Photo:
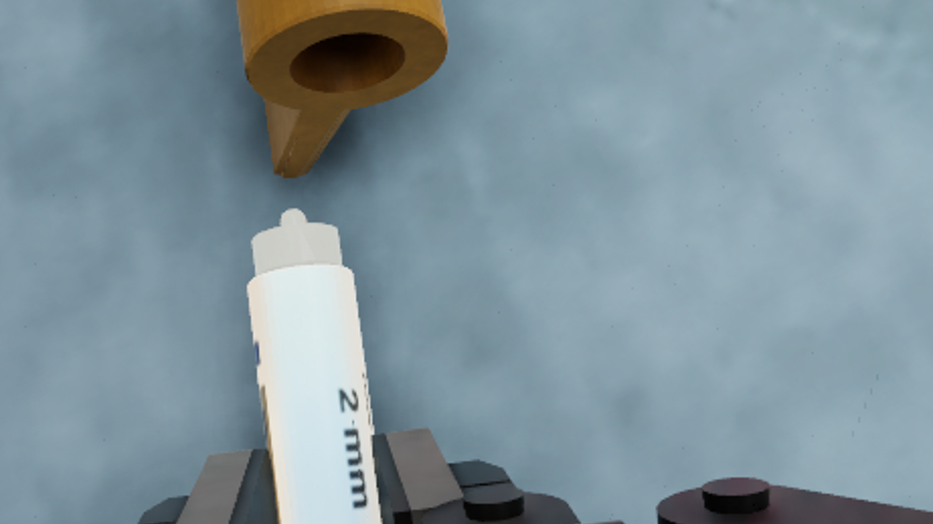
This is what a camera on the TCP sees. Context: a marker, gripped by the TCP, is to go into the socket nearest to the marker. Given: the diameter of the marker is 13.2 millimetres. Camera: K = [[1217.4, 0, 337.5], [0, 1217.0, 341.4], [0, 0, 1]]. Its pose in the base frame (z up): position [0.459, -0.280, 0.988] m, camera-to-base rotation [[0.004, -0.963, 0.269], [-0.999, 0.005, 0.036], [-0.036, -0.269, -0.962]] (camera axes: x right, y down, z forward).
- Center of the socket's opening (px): [347, 64]
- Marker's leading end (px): [291, 209]
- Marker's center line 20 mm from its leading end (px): [310, 365]
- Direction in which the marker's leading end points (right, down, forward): [-0.12, -0.98, 0.18]
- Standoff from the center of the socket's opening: 16.4 mm
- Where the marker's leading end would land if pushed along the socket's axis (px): [275, 91]

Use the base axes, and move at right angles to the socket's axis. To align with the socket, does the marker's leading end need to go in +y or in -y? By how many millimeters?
9.4 mm -y

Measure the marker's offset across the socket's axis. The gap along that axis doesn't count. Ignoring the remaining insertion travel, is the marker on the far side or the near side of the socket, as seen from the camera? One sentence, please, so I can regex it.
It is on the far side.

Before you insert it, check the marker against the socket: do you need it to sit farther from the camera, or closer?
Closer

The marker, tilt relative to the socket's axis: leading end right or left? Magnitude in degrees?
1° right

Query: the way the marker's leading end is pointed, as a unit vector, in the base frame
[0.99, 0.13, 0.10]

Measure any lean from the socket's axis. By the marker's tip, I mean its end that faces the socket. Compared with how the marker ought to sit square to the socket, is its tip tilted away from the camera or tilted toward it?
Toward it

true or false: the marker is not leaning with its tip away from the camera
true
